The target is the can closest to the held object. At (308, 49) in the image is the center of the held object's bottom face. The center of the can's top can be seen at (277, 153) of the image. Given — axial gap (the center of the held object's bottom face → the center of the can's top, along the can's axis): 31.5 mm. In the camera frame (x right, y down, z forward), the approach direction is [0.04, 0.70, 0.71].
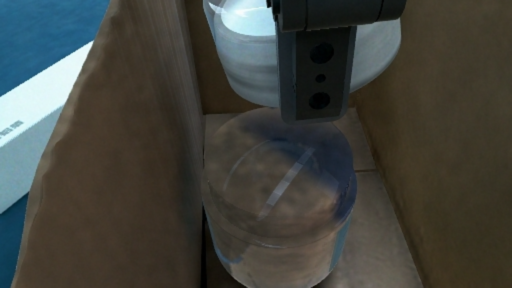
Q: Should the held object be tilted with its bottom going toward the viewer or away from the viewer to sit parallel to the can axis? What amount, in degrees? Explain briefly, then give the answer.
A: Bottom at (308, 49)
10 mm back along its center line: (303, 27)
If it were straight, that would be at (310, 26)
The difference has a component of 0.3 px toward the viewer
At about 1.24 px/mm, that's 0.3 / 1.24 = 0.2 mm
Its rear end leans asin(0.2 / 10) = 1° that way, so its bottom points away from the viewer
So: 1 deg toward
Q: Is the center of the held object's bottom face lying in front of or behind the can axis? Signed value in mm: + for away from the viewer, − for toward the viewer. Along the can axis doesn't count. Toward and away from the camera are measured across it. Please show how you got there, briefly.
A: Bottom at (308, 49), can at (277, 153)
Gap along the axis ≈ 31.5 mm
Pushed straight on, it lands at (304, 107)
Its miss has a component of 46.5 px away from the viewer
Scale that way ≈ 1.53 px/mm
Offset = 46.5 / 1.53 = 30.4 mm
So: 30.4
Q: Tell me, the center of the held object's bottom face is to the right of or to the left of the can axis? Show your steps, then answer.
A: Bottom at (308, 49), can at (277, 153)
Gap along the axis ≈ 31.5 mm
Pushed straight on, it lands at (304, 107)
Its miss has a component of 25.1 px to the right
Scale that way ≈ 2.24 px/mm
Offset = 25.1 / 2.24 = 11.2 mm
So: Right
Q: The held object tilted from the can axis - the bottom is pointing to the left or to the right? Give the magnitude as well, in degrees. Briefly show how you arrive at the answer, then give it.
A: Bottom at (308, 49)
10 mm back along its center line: (303, 27)
If it were straight, that would be at (310, 26)
The difference has a component of 6.4 px to the left
At about 2.56 px/mm, that's 6.4 / 2.56 = 2.5 mm
Its rear end leans asin(2.5 / 10) = 14° that way, so its bottom points to the right
So: 14 deg right
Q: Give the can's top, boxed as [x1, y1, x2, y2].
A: [205, 106, 353, 216]
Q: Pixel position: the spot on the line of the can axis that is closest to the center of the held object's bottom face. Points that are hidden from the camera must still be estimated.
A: (277, 94)
